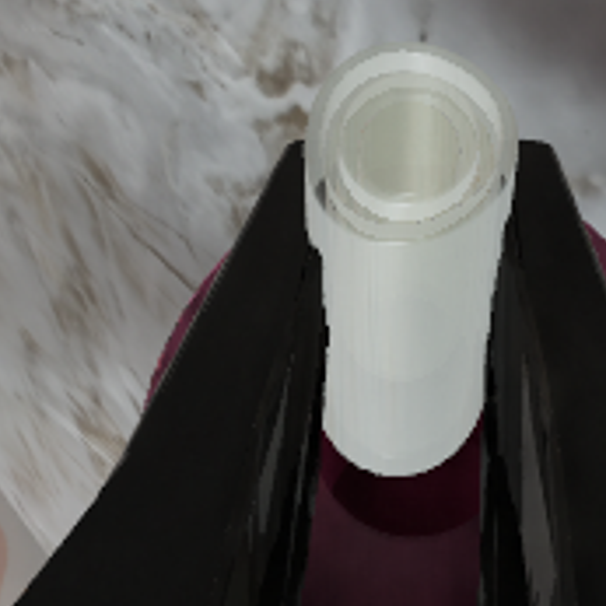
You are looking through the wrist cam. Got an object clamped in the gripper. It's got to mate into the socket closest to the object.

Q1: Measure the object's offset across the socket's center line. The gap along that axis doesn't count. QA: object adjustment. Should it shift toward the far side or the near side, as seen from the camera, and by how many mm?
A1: Near side, 1.6 mm

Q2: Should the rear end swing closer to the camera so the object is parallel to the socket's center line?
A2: No
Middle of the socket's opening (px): [418, 407]
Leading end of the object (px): [400, 372]
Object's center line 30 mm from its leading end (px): [408, 182]
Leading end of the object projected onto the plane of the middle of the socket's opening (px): [400, 387]
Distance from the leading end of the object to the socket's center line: 2.2 mm
